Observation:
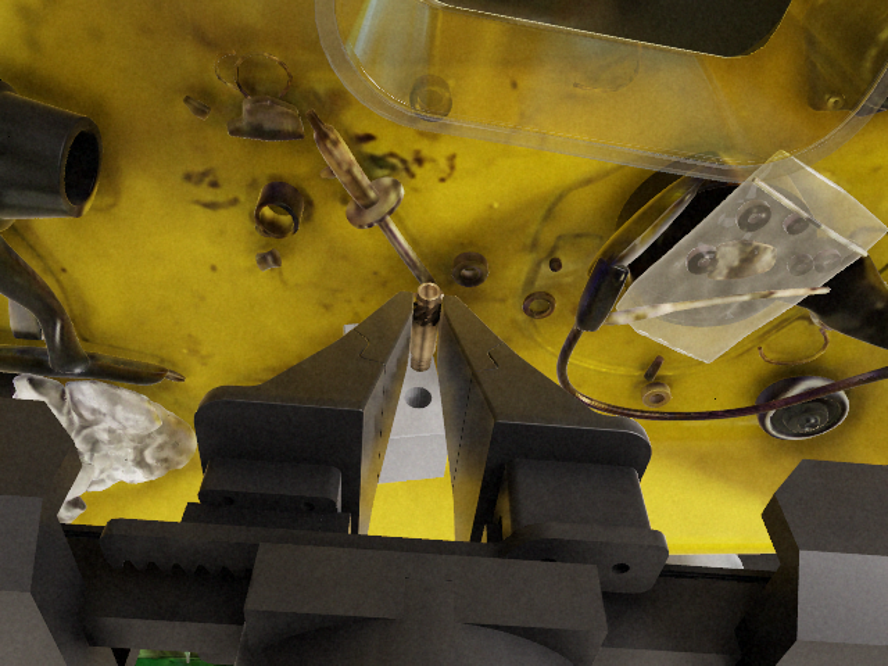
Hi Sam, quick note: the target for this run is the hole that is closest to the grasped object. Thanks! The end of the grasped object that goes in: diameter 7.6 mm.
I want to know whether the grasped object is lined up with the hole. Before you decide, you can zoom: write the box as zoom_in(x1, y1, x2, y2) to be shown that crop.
zoom_in(330, 290, 490, 450)
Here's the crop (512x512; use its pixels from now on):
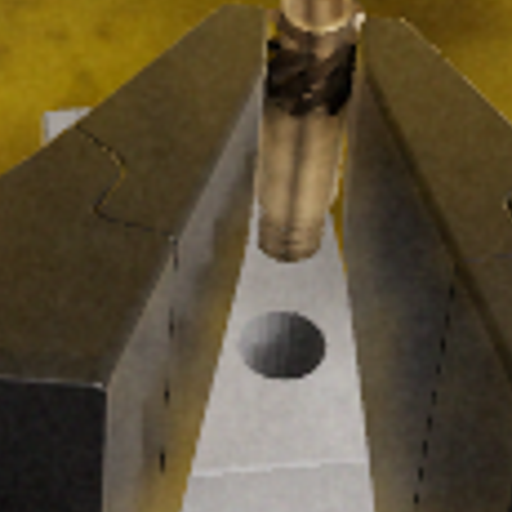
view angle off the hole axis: 40 deg
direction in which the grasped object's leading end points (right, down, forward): [-0.10, 0.60, 0.80]
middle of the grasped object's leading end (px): [288, 232]

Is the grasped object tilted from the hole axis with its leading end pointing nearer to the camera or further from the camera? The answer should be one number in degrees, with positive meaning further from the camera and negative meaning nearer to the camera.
8
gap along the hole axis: 12 mm

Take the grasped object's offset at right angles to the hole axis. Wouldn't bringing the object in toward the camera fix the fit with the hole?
Yes
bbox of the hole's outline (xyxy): [237, 311, 326, 380]
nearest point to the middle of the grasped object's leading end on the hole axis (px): [291, 258]
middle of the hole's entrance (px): [282, 345]
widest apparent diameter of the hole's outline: 90 px
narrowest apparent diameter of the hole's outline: 69 px
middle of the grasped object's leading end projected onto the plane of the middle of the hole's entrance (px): [279, 319]
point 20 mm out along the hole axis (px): [297, 202]
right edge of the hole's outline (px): [326, 350]
